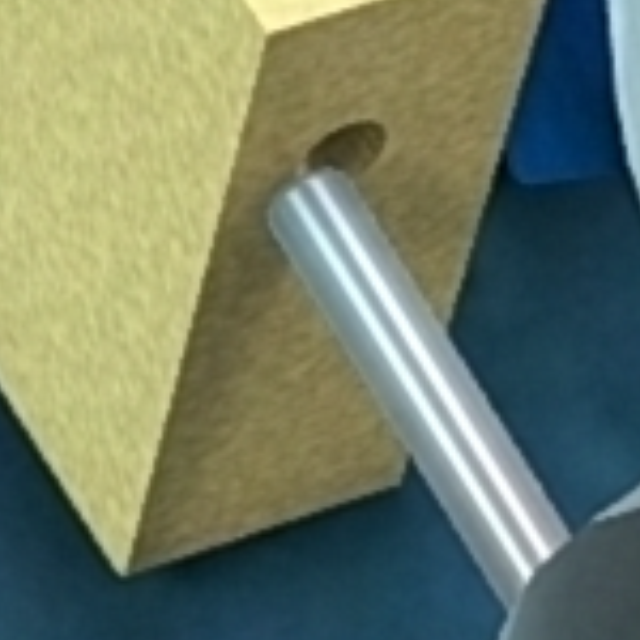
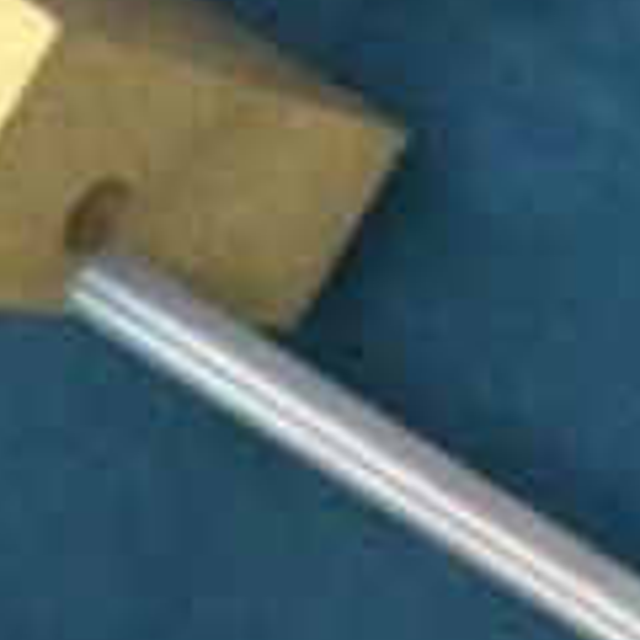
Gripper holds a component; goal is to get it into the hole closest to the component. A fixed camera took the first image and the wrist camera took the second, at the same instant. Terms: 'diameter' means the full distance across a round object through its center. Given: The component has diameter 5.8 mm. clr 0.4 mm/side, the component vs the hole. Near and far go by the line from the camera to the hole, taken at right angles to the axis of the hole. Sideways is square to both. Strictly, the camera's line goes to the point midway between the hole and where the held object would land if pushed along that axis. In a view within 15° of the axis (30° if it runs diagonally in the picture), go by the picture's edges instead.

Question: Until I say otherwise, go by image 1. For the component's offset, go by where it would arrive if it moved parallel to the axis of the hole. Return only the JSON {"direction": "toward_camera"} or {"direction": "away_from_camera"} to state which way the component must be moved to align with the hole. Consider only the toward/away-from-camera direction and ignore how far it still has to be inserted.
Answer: {"direction": "away_from_camera"}
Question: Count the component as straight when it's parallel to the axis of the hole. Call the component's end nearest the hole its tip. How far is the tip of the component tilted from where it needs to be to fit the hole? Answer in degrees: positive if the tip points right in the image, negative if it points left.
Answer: +2°
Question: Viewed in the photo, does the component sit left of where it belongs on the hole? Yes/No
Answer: Yes
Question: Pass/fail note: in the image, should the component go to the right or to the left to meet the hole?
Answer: To the right
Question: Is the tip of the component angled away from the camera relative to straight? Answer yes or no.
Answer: no
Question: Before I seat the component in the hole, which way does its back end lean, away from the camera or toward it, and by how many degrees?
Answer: Away from the camera, by 2 degrees.
